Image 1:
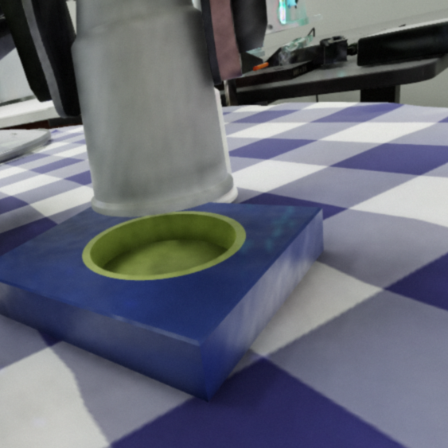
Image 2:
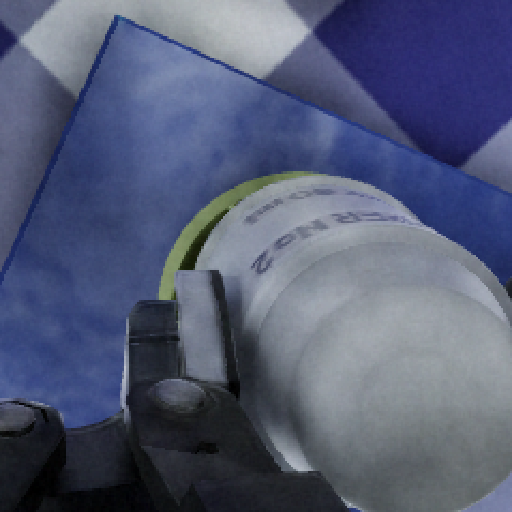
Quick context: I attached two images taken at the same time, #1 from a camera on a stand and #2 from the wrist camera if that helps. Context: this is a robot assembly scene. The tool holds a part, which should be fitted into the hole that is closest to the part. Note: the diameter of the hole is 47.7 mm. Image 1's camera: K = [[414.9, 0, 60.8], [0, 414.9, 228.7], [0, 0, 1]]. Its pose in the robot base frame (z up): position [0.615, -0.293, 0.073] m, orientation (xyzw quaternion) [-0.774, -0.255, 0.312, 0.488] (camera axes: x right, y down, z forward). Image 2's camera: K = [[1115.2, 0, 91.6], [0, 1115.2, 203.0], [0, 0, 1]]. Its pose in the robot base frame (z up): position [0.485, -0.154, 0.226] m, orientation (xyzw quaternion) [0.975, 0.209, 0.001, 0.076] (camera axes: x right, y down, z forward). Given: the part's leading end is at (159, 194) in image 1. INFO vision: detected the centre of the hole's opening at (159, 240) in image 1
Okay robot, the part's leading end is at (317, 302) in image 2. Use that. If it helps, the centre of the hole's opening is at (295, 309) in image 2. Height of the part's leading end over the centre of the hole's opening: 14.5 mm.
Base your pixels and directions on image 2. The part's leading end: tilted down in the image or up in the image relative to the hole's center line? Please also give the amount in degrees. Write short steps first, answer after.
Leading end at (317, 302)
50 mm back along its center line: (379, 368)
If it were straight, that would be at (380, 390)
The difference has a component of 21.6 px up in the image
At about 7.18 px/mm, that's 21.6 / 7.18 = 3.0 mm
Its tail end leans asin(3.0 / 50) = 3° that way, so its leading end points down in the image
Answer: 3° down
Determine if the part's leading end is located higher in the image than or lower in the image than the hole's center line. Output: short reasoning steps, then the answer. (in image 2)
Leading end at (317, 302), hole at (295, 309)
Gap along the axis ≈ 14.5 mm
Pushed straight in, it lands at (304, 284)
Its miss has a component of 24.5 px up in the image
Scale that way ≈ 5.08 px/mm
Offset = 24.5 / 5.08 = 4.8 mm
Answer: higher
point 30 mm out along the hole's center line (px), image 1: (144, 153)
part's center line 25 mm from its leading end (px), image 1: (147, 118)
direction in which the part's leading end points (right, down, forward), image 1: [0.21, 0.94, 0.28]
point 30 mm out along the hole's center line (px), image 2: (322, 352)
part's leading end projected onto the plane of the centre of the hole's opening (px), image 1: (166, 234)
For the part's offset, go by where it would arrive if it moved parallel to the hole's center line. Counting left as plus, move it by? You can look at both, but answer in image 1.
2.5 mm
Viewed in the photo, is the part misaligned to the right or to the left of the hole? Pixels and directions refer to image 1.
Right
